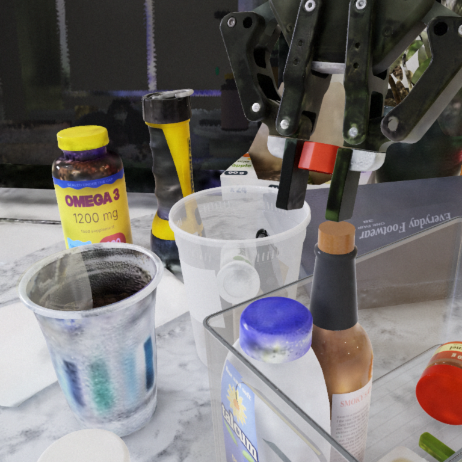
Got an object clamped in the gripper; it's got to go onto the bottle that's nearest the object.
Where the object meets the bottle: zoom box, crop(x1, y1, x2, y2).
crop(230, 130, 400, 300)
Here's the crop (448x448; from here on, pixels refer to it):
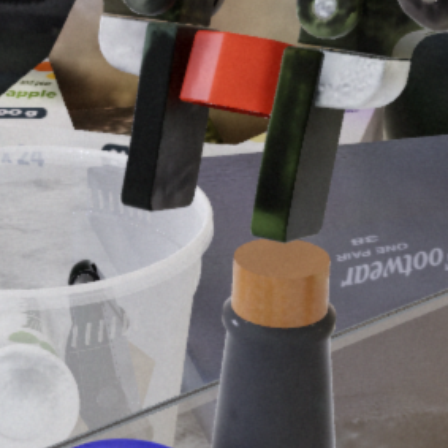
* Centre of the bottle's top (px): (281, 257)
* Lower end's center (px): (239, 111)
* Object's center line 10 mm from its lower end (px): (249, 61)
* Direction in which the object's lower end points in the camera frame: [-0.19, 0.98, 0.10]
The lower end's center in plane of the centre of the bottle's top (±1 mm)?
No
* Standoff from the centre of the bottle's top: 34.6 mm
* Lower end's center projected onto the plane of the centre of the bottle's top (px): (233, 268)
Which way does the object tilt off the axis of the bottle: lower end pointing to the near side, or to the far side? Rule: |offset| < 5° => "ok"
Near side
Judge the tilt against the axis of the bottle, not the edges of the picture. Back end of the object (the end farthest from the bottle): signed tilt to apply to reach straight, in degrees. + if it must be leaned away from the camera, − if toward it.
-21.8°
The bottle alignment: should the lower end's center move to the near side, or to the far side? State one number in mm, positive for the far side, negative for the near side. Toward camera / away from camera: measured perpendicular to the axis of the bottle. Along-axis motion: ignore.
6.5
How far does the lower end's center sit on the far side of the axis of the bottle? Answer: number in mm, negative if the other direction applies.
-6.5
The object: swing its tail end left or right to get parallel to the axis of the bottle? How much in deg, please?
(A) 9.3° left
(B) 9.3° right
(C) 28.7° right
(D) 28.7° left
A
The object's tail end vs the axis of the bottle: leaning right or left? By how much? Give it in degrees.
Right, 9.3°
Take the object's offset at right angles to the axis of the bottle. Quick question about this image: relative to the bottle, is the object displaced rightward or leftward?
It's displaced leftward.
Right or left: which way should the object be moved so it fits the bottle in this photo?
right
